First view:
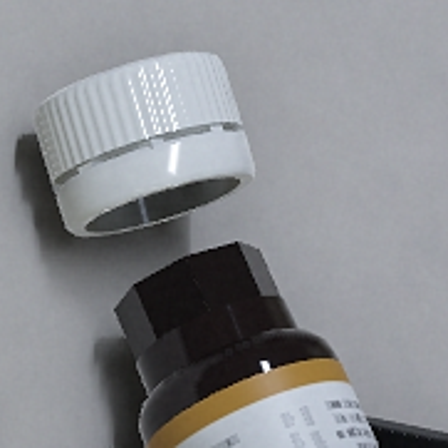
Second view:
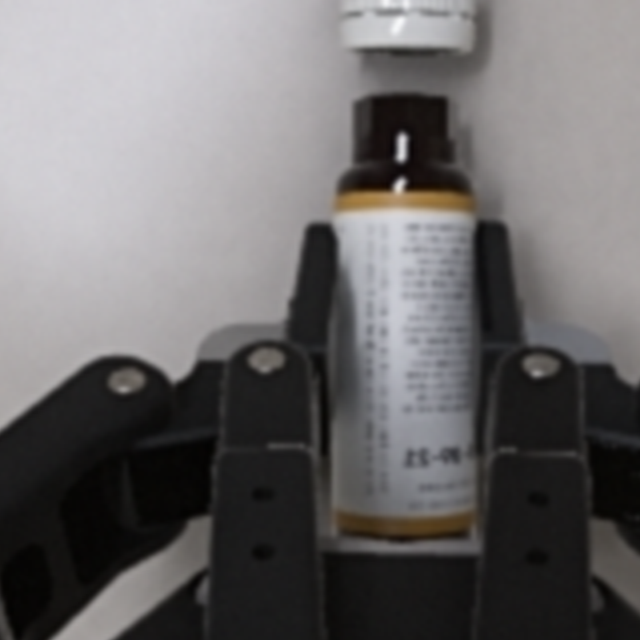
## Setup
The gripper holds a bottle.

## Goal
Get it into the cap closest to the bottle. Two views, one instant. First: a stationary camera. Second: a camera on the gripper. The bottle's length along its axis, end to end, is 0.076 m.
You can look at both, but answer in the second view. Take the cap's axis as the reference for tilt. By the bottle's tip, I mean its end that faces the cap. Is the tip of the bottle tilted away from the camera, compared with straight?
Yes

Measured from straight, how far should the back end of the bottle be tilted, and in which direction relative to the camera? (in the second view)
9°, away from the camera

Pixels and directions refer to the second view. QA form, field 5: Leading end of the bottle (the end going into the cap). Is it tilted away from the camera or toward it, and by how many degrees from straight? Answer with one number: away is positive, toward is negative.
9°
